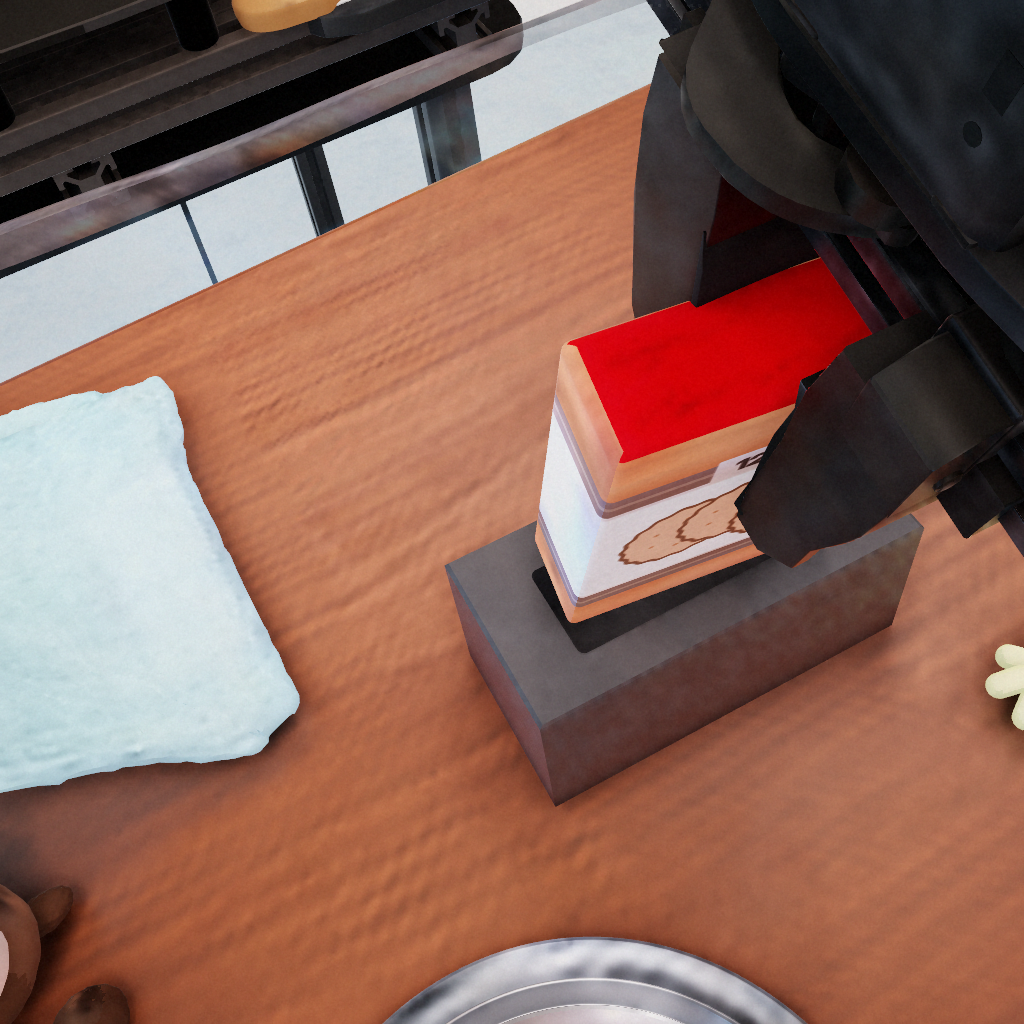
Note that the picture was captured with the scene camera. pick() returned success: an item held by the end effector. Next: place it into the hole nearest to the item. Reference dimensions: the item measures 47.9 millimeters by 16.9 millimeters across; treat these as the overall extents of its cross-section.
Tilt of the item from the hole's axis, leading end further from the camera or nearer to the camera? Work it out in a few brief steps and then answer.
Leading end at (679, 534)
50 mm back along its center line: (740, 415)
If it were straight, that would be at (685, 334)
The difference has a component of 69.5 px nearer to the camera
At about 5.65 px/mm, that's 69.5 / 5.65 = 12.3 mm
Its top leans asin(12.3 / 50) = 14° that way, so its leading end points further from the camera
Answer: further

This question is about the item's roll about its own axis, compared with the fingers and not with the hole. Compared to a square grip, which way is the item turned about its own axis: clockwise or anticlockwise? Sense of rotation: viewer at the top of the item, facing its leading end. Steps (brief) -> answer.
Across its leading end, its midline runs from (660, 491) to (699, 579)
Square in the fingers, that would run from (655, 493) to (704, 577)
So it's rolled about 6° clockwise
Answer: clockwise

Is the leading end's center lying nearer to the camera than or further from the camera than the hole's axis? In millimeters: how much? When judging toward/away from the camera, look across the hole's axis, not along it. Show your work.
Leading end at (679, 534), hole at (679, 550)
Gap along the axis ≈ 4.1 mm
Pushed straight in, it lands at (679, 547)
Its miss has a component of 2.4 px further from the camera
Scale that way ≈ 4.82 px/mm
Offset = 2.4 / 4.82 = 0.5 mm
Answer: further, 0.5 mm

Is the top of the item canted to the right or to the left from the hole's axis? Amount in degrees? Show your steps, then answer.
Leading end at (679, 534)
50 mm back along its center line: (740, 415)
If it were straight, that would be at (685, 334)
The difference has a component of 56.8 px to the right
At about 7.55 px/mm, that's 56.8 / 7.55 = 7.5 mm
Its top leans asin(7.5 / 50) = 9° that way, so its leading end points to the left
Answer: right, 9°

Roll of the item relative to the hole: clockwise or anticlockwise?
clockwise
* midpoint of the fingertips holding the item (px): (772, 409)
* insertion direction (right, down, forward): [0.10, 0.57, 0.82]
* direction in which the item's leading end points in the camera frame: [-0.02, 0.33, 0.94]
